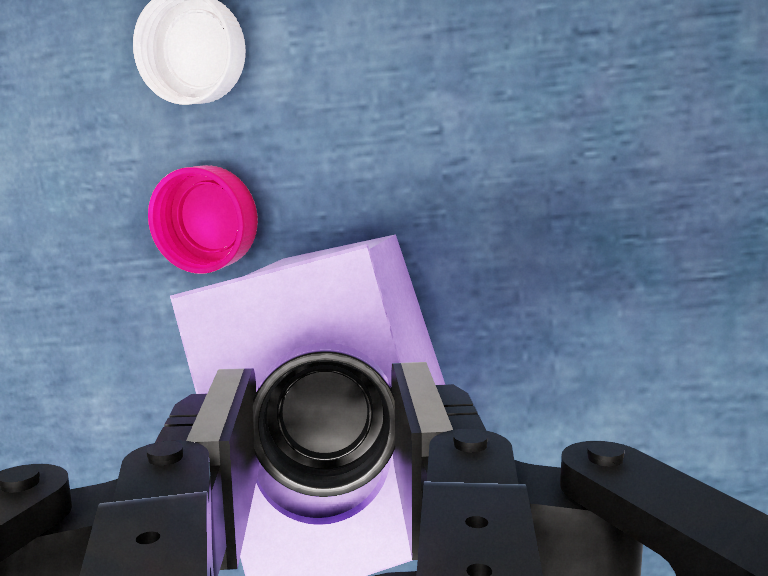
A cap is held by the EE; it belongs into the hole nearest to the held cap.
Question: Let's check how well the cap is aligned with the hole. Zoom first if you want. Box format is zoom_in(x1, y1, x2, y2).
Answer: zoom_in(70, 146, 500, 576)
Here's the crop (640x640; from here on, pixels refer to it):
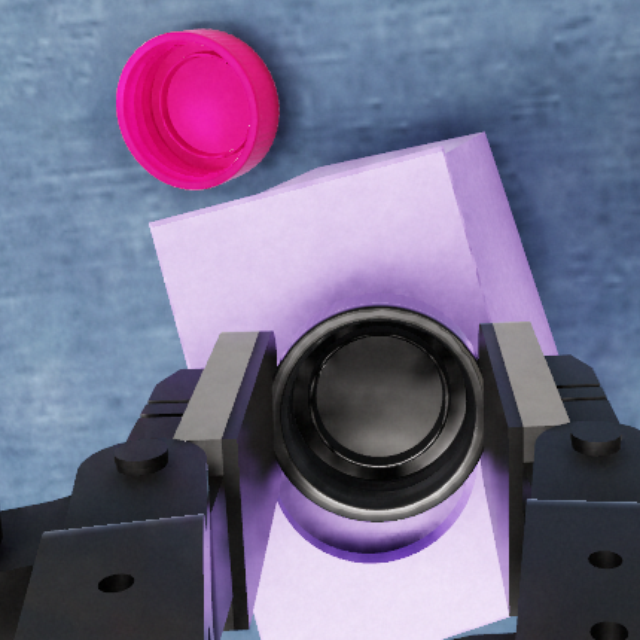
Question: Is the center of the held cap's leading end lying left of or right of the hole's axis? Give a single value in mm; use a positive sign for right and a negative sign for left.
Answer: 0.3
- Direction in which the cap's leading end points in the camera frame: [-0.07, -0.12, 0.99]
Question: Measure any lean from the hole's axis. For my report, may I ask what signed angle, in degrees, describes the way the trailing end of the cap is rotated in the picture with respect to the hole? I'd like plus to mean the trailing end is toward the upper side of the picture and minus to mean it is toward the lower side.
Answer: -11°
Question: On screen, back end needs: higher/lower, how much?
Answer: Higher, 11°
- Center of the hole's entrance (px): x=374, y=457
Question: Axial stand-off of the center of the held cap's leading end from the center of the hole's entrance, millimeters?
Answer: Can't tell exactly when looking along the axis: about 0 to 17 mm. A side view would help.
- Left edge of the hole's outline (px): x=268, y=459
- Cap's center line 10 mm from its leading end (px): x=379, y=414
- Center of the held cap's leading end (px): x=379, y=393
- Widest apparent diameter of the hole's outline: 213 px
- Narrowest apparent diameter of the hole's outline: 206 px
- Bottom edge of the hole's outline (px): x=374, y=563
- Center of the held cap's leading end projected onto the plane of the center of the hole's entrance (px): x=377, y=389
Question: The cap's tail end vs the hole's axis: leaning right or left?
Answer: Left
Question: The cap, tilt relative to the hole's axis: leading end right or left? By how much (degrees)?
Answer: Right, 4 degrees
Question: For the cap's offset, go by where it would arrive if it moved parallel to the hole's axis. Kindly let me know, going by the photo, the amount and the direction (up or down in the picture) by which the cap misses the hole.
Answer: Up, 9.6 mm
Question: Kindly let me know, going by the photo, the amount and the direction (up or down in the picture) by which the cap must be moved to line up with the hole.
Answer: Down, 9.6 mm
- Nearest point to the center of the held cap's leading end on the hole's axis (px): x=377, y=463
